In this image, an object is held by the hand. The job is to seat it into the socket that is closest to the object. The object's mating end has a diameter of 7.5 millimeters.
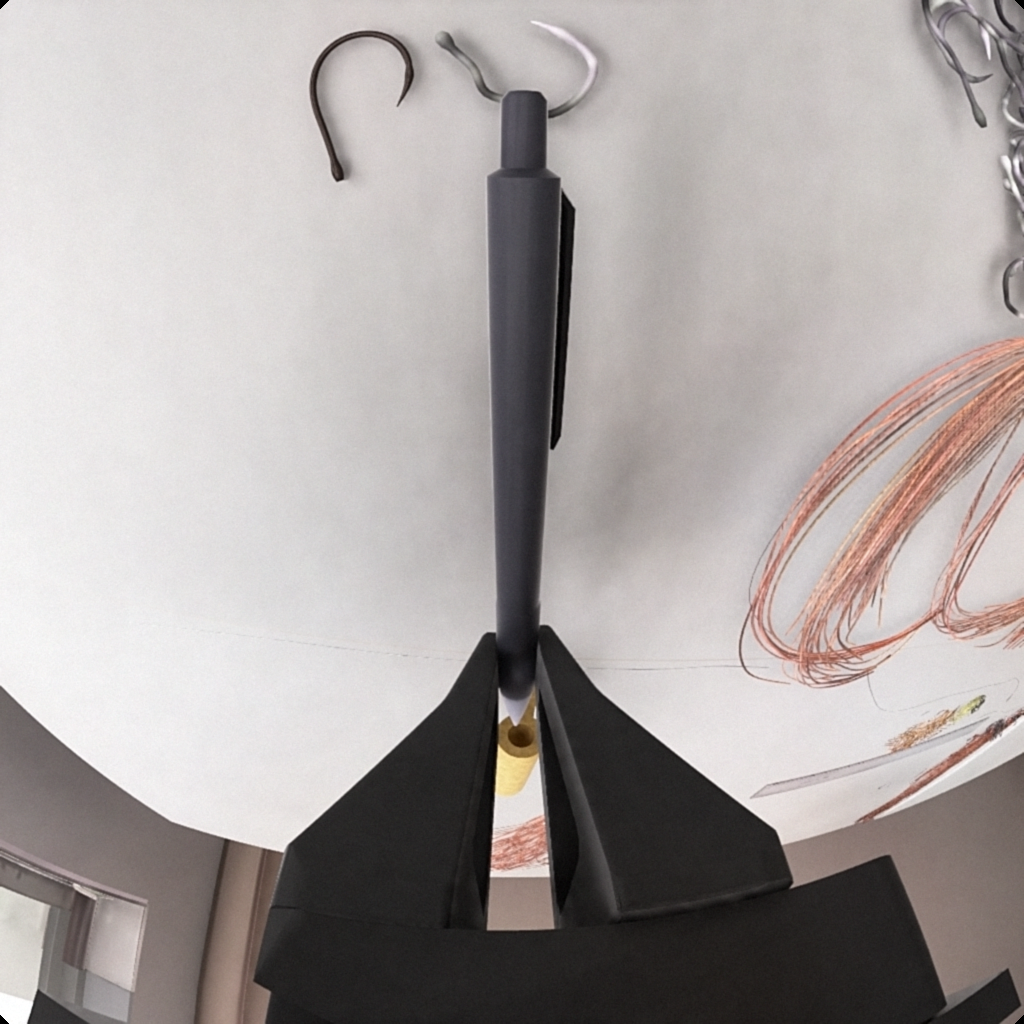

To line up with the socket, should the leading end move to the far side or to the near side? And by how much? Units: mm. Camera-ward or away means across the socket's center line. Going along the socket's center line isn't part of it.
Far side, 1 mm

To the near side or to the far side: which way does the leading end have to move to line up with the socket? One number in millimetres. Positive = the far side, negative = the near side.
+1

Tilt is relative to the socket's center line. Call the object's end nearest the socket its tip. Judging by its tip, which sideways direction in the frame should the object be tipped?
Left

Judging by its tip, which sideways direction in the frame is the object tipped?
Right

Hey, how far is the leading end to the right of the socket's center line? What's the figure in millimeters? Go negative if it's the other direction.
-3

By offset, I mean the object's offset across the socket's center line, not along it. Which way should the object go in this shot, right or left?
It should go right.

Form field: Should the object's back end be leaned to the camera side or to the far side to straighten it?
The back end should be leaned 3° to the far side.

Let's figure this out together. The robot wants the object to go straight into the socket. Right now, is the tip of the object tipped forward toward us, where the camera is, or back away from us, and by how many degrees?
Back away from us, 3 degrees.
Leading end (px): (515, 724)
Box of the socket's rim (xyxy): [507, 723, 534, 747]
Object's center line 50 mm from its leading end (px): (519, 628)
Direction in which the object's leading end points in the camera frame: [-0.01, 0.75, 0.67]

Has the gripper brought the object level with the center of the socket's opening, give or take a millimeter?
No
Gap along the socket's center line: 9 mm
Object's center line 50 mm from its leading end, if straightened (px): (547, 625)
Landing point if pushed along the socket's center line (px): (511, 736)
